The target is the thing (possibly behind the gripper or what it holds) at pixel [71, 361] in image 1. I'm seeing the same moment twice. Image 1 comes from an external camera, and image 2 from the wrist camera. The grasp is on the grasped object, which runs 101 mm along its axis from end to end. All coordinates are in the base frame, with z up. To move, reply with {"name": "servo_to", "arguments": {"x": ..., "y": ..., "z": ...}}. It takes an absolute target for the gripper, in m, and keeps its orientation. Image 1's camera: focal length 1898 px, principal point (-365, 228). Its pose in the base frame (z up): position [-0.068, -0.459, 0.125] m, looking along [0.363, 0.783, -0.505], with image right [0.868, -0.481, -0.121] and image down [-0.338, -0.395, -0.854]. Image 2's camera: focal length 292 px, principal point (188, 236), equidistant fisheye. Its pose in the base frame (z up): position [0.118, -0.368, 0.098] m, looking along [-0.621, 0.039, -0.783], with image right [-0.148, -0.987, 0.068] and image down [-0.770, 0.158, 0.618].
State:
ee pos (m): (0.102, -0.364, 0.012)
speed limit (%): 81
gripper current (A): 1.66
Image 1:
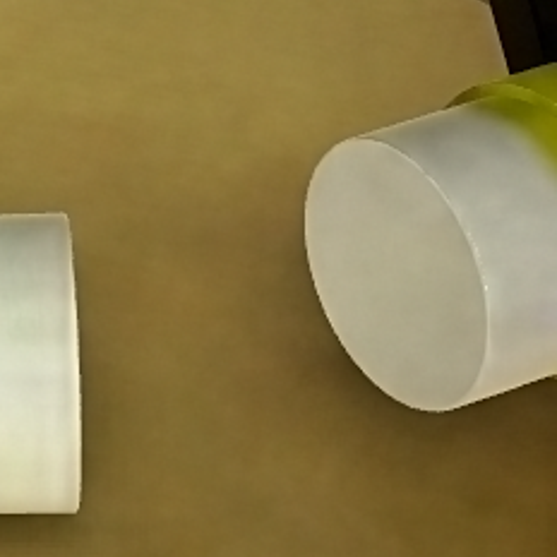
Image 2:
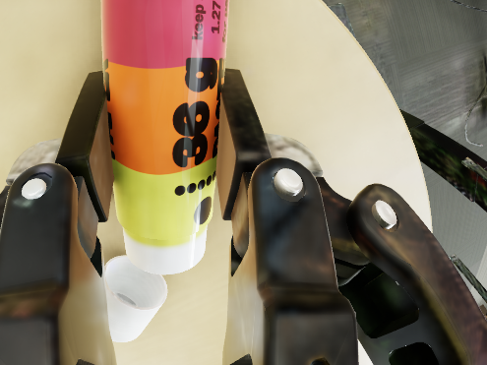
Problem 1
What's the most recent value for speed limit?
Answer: 81%
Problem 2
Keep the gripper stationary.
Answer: {"name": "servo_to", "arguments": {"x": 0.102, "y": -0.364, "z": 0.012}}
